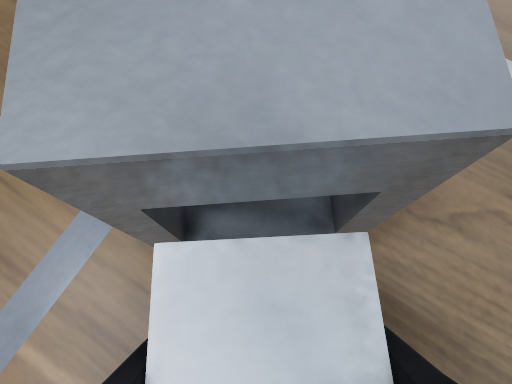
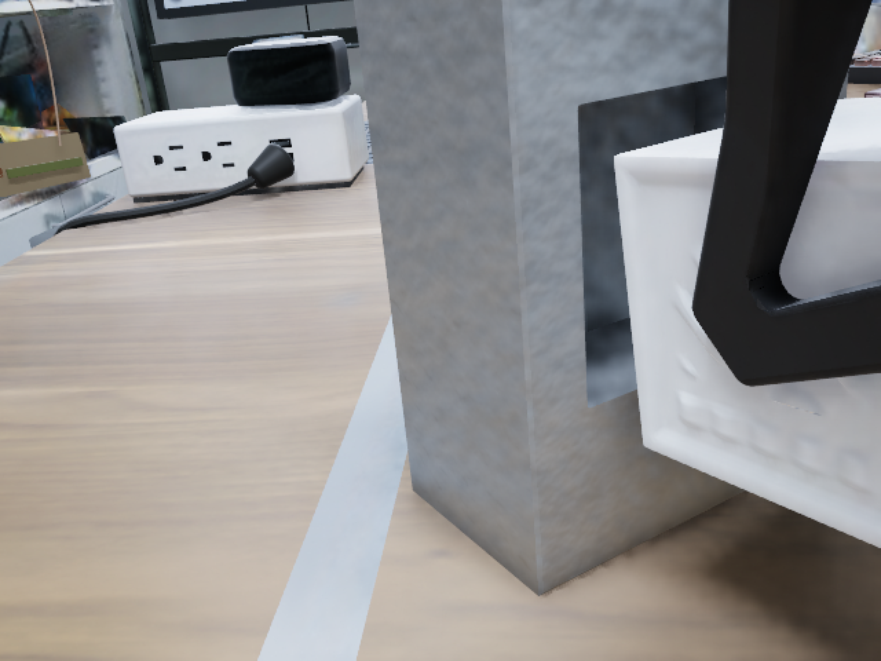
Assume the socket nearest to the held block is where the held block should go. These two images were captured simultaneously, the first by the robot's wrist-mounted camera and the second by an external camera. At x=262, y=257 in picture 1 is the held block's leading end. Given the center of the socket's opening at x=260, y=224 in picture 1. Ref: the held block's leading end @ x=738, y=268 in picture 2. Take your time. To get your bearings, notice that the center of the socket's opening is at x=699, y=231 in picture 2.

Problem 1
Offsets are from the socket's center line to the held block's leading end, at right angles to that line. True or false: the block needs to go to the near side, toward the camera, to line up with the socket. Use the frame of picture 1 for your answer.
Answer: True
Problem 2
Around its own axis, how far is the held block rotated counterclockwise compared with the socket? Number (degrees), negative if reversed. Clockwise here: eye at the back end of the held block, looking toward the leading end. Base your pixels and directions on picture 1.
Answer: 1.2
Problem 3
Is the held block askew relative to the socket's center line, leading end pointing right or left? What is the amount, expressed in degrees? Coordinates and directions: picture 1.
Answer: Right, 1.4°
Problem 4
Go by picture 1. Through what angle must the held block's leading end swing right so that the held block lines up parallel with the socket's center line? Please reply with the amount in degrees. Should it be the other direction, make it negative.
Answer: -1.4
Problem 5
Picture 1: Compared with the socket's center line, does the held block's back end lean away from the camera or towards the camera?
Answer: Towards
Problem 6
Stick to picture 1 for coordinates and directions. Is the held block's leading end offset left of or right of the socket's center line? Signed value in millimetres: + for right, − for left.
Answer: -0.3
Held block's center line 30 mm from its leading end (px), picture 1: x=267, y=364
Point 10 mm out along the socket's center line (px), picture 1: x=263, y=257
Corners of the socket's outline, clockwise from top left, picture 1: x=139, y=209, x=381, y=191, x=335, y=233, x=185, y=244
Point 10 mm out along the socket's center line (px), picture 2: x=742, y=241
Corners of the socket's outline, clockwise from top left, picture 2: x=577, y=104, x=808, y=60, x=791, y=327, x=587, y=409
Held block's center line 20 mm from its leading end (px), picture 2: x=835, y=283
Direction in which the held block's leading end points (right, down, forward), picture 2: [-0.49, -0.18, 0.85]
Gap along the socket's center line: 9.5 mm
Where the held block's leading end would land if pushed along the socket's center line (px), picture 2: x=698, y=257
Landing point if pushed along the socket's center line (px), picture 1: x=260, y=227
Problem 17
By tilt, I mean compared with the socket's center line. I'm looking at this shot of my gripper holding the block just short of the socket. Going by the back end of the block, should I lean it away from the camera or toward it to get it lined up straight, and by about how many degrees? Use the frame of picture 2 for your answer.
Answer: Away from the camera, 3.7°
